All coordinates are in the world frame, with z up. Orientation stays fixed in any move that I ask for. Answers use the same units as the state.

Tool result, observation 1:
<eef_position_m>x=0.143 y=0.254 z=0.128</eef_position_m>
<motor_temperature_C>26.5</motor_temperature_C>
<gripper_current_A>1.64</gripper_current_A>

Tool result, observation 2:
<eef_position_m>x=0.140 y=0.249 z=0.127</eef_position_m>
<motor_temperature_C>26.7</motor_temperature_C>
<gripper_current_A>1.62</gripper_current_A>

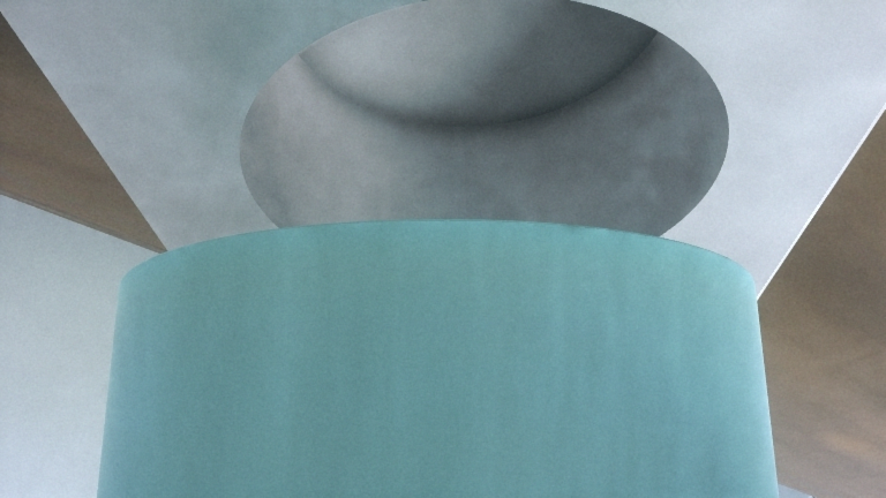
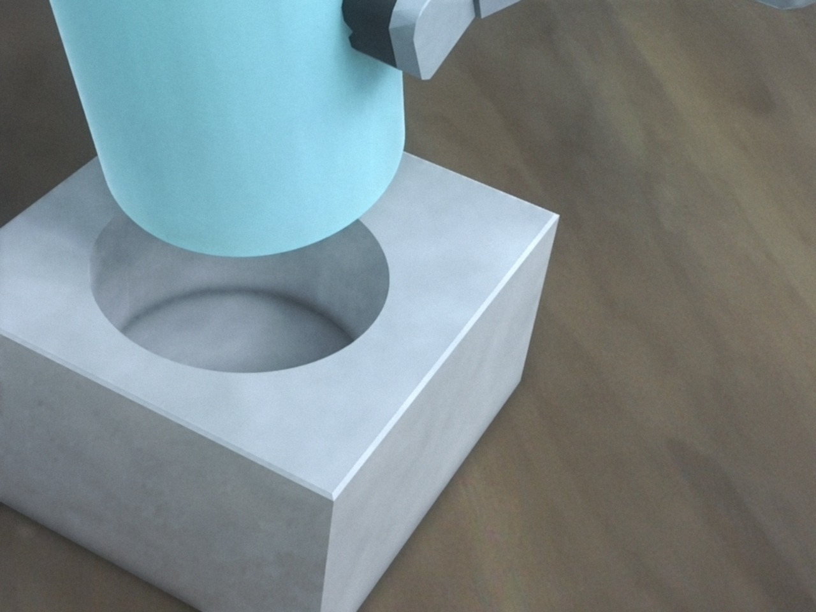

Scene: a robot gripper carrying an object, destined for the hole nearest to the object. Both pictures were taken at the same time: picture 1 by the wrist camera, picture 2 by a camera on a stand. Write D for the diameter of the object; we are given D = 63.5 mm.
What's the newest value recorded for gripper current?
1.62 A

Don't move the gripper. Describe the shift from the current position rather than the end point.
x=0.000 y=0.000 z=0.000

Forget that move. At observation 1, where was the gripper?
x=0.143 y=0.254 z=0.128
